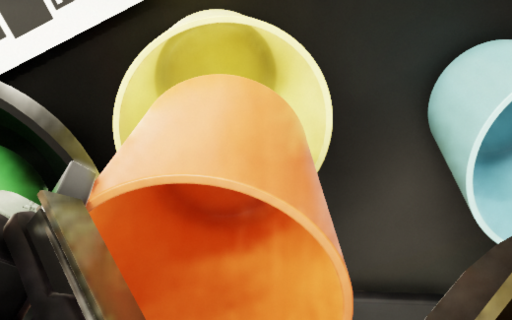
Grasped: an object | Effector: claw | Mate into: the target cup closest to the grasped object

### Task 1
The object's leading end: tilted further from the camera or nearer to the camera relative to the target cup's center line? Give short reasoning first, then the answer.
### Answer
Leading end at (221, 151)
50 mm back along its center line: (206, 237)
If it were straight, that would be at (229, 212)
The difference has a component of 22.9 px further from the camera
At about 3.18 px/mm, that's 22.9 / 3.18 = 7.2 mm
Its tail end leans asin(7.2 / 50) = 8° that way, so its leading end points nearer to the camera
=> Nearer
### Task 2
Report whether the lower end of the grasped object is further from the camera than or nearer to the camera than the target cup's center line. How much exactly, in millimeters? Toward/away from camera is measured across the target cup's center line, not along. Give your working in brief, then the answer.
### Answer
Leading end at (221, 151), target cup at (222, 128)
Gap along the axis ≈ 10.8 mm
Pushed straight in, it lands at (220, 141)
Its miss has a component of 11.9 px further from the camera
Scale that way ≈ 2.68 px/mm
Offset = 11.9 / 2.68 = 4.4 mm
=> 4.4 mm further
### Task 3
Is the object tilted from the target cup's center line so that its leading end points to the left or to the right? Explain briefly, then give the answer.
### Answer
Leading end at (221, 151)
50 mm back along its center line: (206, 237)
If it were straight, that would be at (229, 212)
The difference has a component of 26.2 px to the left
At about 3.55 px/mm, that's 26.2 / 3.55 = 7.4 mm
Its tail end leans asin(7.4 / 50) = 9° that way, so its leading end points to the right
=> Right
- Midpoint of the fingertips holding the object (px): (195, 258)
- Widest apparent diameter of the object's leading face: 167 px
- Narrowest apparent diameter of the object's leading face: 146 px
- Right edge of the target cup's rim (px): (326, 113)
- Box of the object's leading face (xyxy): [140, 72, 306, 220]
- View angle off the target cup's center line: 18°
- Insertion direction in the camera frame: [0.02, -0.45, 0.89]
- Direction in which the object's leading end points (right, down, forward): [0.14, -0.59, 0.80]
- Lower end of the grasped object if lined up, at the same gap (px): (223, 138)
